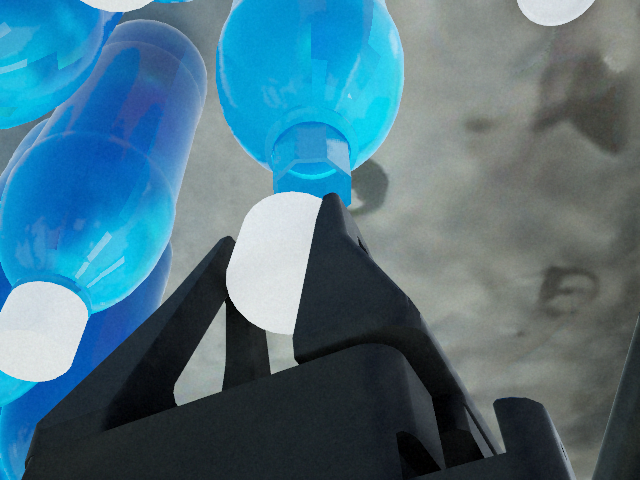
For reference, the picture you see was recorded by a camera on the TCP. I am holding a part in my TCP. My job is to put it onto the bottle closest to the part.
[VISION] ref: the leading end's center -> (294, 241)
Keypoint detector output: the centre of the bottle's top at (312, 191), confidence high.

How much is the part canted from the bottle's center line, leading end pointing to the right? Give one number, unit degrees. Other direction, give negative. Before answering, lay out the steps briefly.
Leading end at (294, 241)
20 mm back along its center line: (287, 280)
If it were straight, that would be at (293, 289)
The difference has a component of 6.3 px to the left
At about 3.92 px/mm, that's 6.3 / 3.92 = 1.6 mm
Its tail end leans asin(1.6 / 20) = 5° that way, so its leading end points to the right
=> +5
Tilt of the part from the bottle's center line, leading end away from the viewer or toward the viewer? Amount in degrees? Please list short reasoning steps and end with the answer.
Leading end at (294, 241)
20 mm back along its center line: (287, 280)
If it were straight, that would be at (293, 289)
The difference has a component of 8.9 px toward the viewer
At about 2.9 px/mm, that's 8.9 / 2.9 = 3.1 mm
Its tail end leans asin(3.1 / 20) = 9° that way, so its leading end points away from the viewer
=> Away, 9°
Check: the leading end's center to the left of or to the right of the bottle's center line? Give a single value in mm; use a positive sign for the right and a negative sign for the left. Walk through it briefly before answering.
Leading end at (294, 241), bottle at (312, 191)
Gap along the axis ≈ 21.5 mm
Pushed straight on, it lands at (295, 197)
Its miss has a component of 17.2 px to the left
Scale that way ≈ 3.27 px/mm
Offset = 17.2 / 3.27 = 5.3 mm
=> -5.3
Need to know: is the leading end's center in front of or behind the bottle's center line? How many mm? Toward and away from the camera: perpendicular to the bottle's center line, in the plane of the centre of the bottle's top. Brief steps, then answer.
Leading end at (294, 241), bottle at (312, 191)
Gap along the axis ≈ 21.5 mm
Pushed straight on, it lands at (295, 197)
Its miss has a component of 5.7 px away from the viewer
Scale that way ≈ 2.7 px/mm
Offset = 5.7 / 2.7 = 2.1 mm
=> Behind, 2.1 mm
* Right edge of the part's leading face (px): (349, 243)
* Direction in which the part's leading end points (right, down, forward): [0.06, -0.49, 0.87]
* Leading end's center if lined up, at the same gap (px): (313, 235)
